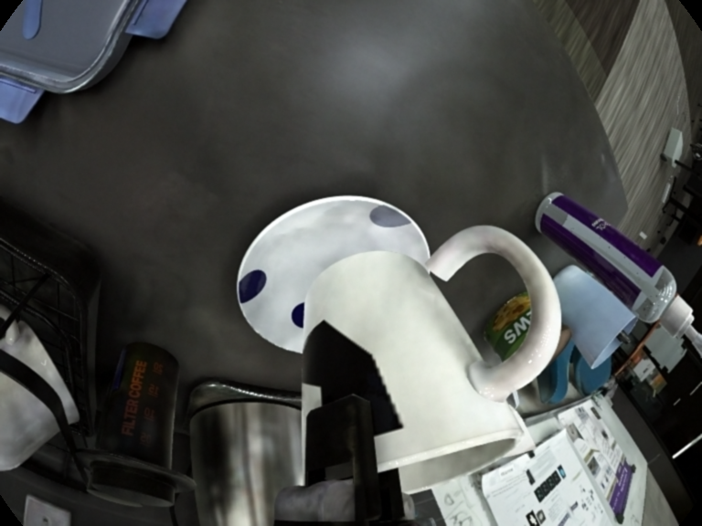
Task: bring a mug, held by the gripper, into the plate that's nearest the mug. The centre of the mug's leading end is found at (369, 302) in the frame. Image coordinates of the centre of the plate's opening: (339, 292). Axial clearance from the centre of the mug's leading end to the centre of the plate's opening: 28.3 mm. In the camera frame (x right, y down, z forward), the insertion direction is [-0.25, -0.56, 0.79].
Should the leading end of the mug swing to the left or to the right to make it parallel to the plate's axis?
left

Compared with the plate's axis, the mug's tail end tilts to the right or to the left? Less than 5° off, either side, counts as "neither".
left

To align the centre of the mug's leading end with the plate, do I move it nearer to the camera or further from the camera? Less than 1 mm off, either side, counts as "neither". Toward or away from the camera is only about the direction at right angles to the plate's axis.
further

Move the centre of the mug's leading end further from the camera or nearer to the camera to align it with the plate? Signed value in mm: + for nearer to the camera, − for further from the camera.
-9
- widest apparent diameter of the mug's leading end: 126 px
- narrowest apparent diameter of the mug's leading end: 89 px
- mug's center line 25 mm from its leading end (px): (378, 333)
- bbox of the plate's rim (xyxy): [240, 201, 427, 353]
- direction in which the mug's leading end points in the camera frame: [-0.14, -0.59, 0.80]
